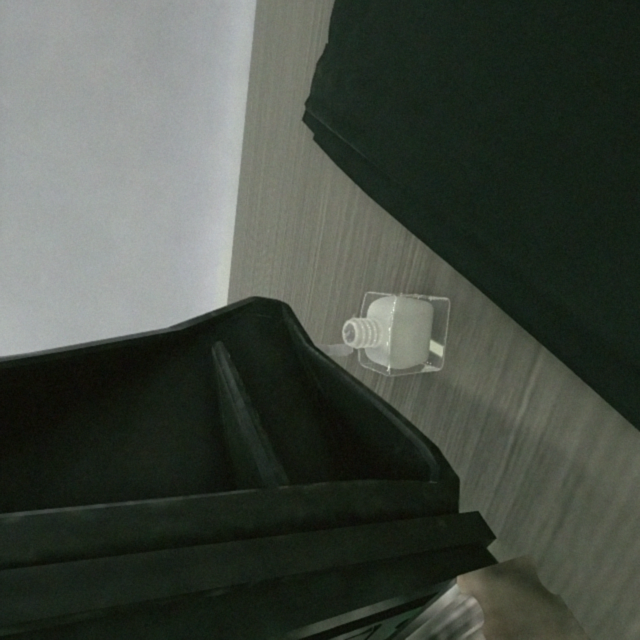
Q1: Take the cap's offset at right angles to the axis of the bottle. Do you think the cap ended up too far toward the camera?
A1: Yes
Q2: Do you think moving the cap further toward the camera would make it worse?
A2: Yes
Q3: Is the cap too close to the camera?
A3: Yes.
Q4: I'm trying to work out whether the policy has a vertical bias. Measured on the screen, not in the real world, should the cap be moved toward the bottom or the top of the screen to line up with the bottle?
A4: Top
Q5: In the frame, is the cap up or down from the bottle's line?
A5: It's down from the line in the frame.
